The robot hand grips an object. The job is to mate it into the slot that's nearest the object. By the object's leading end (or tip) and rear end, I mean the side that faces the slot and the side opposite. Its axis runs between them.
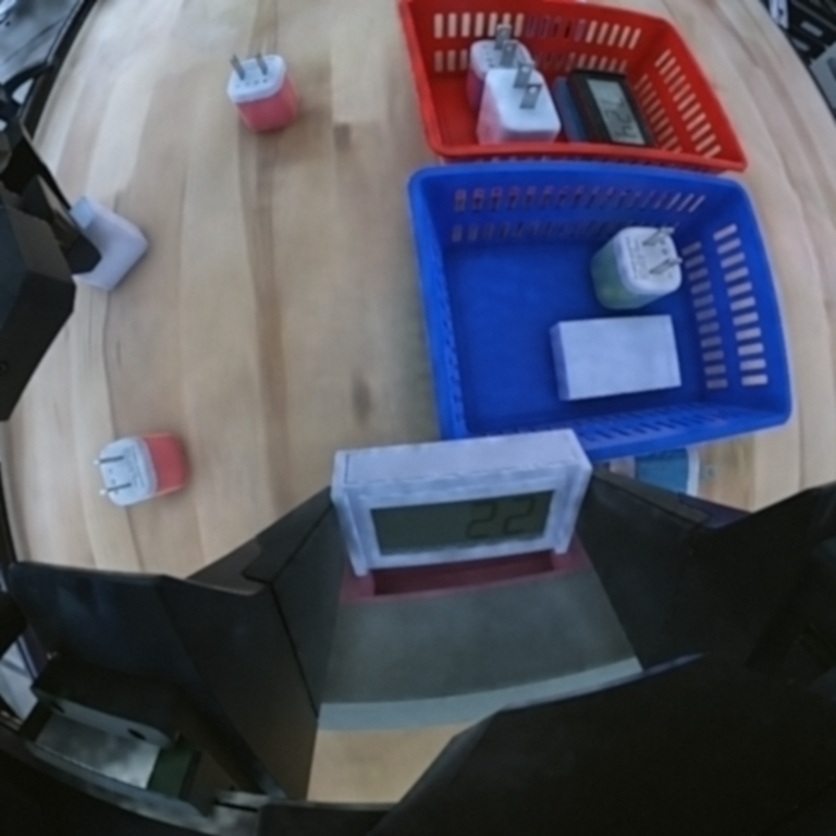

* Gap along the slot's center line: 10 mm

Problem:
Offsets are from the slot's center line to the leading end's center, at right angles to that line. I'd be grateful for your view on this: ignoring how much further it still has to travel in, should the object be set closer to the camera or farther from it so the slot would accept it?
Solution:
farther

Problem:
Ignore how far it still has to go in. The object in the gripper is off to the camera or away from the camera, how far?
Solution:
To the camera, 3 mm.
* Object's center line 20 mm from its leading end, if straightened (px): [455, 494]
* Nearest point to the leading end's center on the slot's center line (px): [462, 538]
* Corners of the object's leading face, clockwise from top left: [358, 534], [552, 513], [566, 553], [356, 576]
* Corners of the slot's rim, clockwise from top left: [362, 546], [555, 519], [574, 566], [359, 597]

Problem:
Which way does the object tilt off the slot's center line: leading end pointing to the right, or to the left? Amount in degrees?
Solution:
4 degrees left
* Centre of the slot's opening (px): [464, 558]
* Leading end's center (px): [460, 546]
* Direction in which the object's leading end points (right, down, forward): [0.06, 0.79, 0.60]

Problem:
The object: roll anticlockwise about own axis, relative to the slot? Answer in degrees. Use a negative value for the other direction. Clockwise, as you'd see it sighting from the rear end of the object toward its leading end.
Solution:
0

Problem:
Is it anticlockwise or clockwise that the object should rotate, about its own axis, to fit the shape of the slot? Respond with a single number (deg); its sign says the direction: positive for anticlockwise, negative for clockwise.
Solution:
0

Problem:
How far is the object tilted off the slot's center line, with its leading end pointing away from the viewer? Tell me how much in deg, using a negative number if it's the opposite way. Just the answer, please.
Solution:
5
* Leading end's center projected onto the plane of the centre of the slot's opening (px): [462, 566]
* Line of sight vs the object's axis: 35 degrees
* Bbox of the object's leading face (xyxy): [356, 513, 566, 576]

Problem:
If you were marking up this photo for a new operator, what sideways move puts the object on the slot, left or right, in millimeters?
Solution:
Right, 1 mm
